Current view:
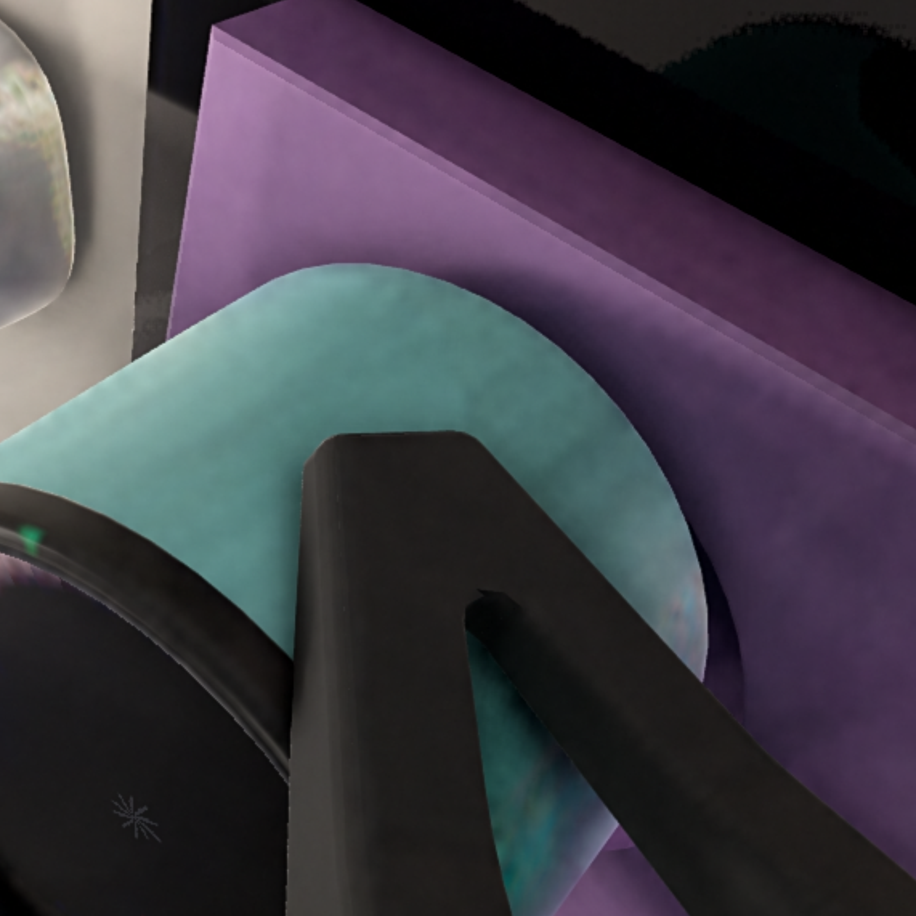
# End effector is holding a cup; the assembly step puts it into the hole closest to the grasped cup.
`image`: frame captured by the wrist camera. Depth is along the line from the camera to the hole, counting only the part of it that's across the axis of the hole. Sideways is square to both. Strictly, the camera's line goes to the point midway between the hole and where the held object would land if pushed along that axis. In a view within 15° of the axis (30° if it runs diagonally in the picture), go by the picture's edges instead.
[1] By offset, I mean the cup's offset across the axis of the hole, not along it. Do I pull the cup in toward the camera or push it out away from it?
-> Push it out away from the camera, 10.0 mm.

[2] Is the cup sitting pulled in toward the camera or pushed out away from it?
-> Pulled in toward the camera, 10.0 mm.

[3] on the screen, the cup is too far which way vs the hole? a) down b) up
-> b

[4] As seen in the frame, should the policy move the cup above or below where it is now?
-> Below
